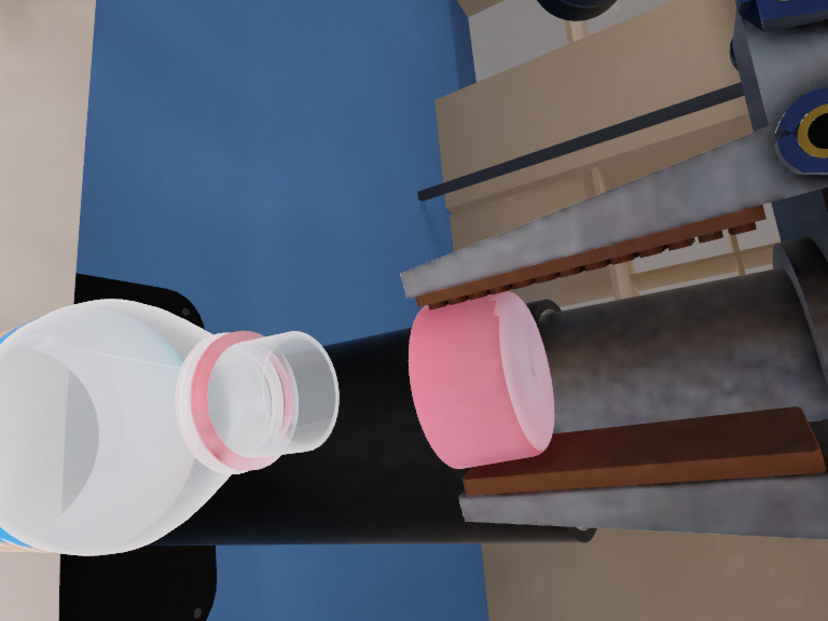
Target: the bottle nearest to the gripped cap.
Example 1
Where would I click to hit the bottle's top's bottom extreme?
x=310, y=451
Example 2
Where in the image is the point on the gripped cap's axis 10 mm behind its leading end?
x=495, y=375
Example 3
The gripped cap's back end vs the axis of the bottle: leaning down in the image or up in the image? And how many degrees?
Up, 1°
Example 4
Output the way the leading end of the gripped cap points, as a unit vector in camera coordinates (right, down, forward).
[-0.88, 0.22, 0.42]
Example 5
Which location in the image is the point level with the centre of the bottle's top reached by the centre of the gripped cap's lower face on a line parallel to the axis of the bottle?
x=312, y=405
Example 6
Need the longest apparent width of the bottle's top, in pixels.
122 px
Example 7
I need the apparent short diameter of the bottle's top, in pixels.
80 px
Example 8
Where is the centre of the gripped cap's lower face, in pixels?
x=447, y=384
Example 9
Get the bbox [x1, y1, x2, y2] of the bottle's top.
[258, 330, 339, 451]
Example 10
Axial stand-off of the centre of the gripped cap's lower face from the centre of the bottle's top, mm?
33 mm
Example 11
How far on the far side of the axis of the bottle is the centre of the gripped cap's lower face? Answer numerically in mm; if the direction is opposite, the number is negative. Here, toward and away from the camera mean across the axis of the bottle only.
+3
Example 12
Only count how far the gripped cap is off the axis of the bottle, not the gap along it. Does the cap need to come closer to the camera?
Yes.
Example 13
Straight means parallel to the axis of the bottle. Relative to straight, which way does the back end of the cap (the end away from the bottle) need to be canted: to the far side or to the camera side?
Camera side
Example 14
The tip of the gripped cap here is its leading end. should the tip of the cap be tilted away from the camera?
yes
